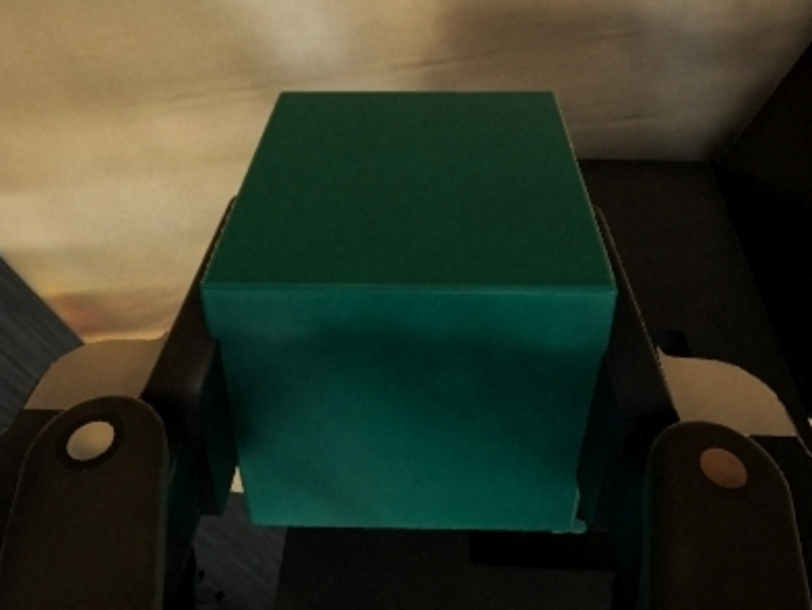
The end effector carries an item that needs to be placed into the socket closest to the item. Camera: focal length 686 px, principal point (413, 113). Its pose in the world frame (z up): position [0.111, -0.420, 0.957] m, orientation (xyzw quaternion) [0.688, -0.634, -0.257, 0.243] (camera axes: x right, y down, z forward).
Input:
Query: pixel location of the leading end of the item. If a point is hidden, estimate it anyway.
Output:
(419, 397)

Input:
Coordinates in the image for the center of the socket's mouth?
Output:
(591, 433)

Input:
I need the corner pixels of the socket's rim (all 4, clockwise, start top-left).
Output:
(466, 322), (686, 330), (756, 578), (469, 564)

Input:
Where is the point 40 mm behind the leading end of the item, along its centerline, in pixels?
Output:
(416, 202)

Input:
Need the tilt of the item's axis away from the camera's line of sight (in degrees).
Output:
38°

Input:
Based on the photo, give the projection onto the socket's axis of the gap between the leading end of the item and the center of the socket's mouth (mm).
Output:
23 mm

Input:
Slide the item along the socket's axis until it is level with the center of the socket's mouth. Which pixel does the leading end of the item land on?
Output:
(420, 457)

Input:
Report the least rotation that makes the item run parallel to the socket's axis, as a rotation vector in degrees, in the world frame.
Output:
[1, -12, -1]

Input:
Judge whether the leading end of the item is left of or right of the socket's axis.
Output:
left

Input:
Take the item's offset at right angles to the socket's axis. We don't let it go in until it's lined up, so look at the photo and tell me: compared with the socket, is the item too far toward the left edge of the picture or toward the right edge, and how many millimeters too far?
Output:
Toward the left edge, 30 mm

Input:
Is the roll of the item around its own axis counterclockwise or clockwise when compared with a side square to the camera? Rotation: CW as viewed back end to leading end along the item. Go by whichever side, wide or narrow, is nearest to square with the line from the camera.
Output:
clockwise

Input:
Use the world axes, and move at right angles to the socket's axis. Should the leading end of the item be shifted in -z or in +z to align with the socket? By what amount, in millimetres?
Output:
-z, 6 mm

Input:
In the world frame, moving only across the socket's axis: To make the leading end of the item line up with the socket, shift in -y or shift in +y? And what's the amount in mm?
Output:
-y, 32 mm

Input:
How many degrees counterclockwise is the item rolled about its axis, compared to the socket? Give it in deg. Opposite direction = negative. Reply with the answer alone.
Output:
1

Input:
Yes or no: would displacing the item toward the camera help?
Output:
No

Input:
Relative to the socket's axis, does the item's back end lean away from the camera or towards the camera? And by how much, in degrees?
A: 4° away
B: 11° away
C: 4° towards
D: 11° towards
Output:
B

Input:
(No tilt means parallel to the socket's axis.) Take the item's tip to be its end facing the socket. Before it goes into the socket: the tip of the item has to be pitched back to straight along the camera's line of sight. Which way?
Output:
Away from the lens
